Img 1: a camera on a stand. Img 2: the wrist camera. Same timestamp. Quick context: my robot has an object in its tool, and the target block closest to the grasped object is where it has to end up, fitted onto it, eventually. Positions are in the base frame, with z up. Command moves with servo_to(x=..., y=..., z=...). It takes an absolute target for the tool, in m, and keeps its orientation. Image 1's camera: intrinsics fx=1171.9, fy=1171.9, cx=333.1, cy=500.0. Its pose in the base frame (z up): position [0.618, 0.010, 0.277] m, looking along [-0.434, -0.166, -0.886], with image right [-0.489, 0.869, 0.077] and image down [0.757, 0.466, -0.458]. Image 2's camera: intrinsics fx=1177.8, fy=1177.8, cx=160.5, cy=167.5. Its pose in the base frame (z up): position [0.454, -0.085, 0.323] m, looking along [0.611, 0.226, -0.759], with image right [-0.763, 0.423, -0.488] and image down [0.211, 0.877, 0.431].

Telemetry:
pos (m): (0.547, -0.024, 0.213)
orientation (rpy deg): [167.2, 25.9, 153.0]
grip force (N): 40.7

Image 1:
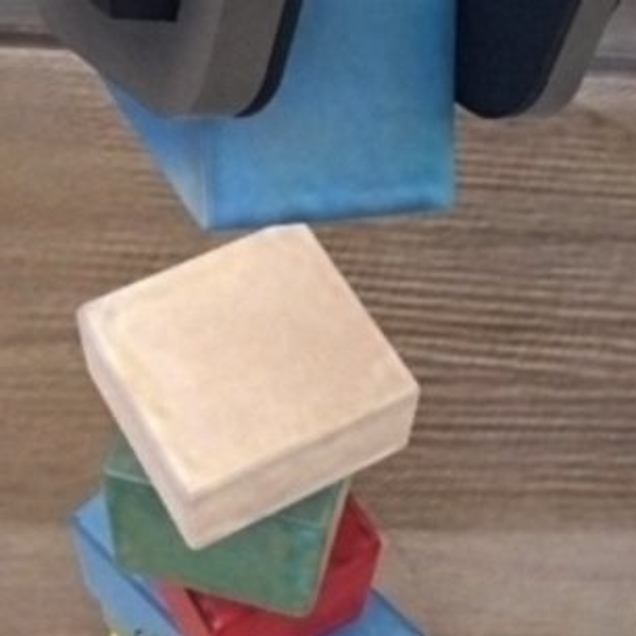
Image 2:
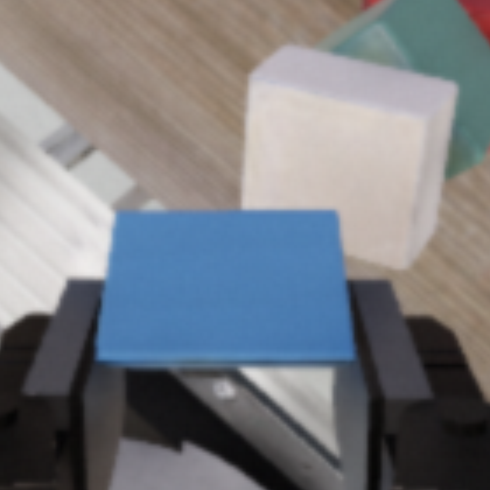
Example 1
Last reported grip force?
40.7 N

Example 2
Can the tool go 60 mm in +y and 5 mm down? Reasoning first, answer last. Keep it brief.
Now at (0.547, -0.024, 0.213)
Move by (0.000, 0.060, -0.005)
x: 0.547 + 0.000 = 0.547
y: -0.024 + 0.060 = 0.036
z: 0.213 - 0.005 = 0.208
Answer: servo_to(x=0.547, y=0.036, z=0.208)

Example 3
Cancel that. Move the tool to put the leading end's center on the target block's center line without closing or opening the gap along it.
servo_to(x=0.547, y=-0.024, z=0.213)
